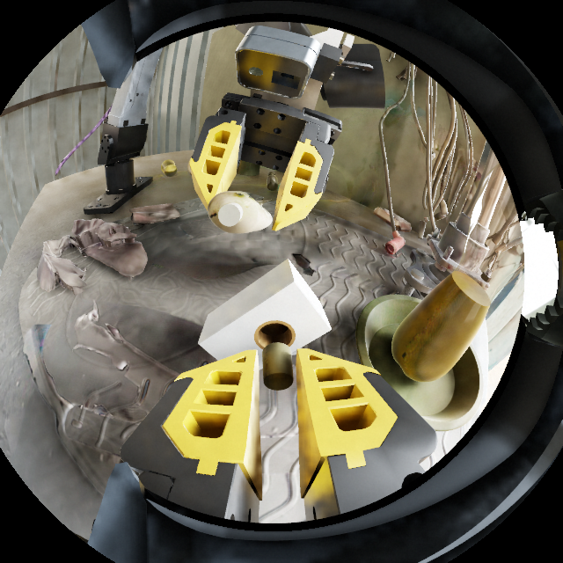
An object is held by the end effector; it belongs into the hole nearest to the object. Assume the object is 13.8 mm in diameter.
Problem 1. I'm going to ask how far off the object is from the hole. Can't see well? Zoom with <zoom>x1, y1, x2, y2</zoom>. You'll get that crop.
<zoom>220, 300, 320, 400</zoom>
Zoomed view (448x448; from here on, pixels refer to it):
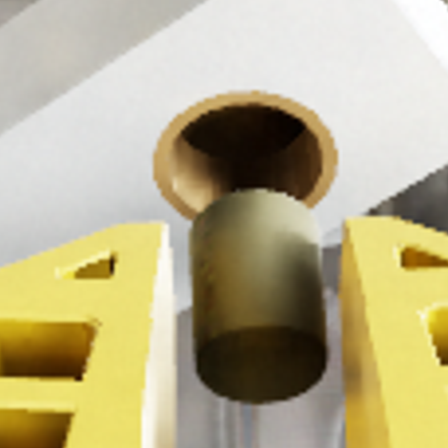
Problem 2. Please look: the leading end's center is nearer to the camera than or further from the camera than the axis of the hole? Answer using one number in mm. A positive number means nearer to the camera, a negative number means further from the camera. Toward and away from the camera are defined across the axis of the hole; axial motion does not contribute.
-6.4
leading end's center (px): (254, 236)
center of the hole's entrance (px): (245, 165)
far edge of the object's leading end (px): (257, 281)
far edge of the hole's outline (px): (249, 222)
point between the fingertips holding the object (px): (256, 249)
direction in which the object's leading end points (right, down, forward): [-0.05, -0.43, 0.90]
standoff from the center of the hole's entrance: 4.2 mm
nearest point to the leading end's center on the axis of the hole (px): (247, 191)
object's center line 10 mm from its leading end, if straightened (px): (259, 305)
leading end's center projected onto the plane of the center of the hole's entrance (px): (252, 210)
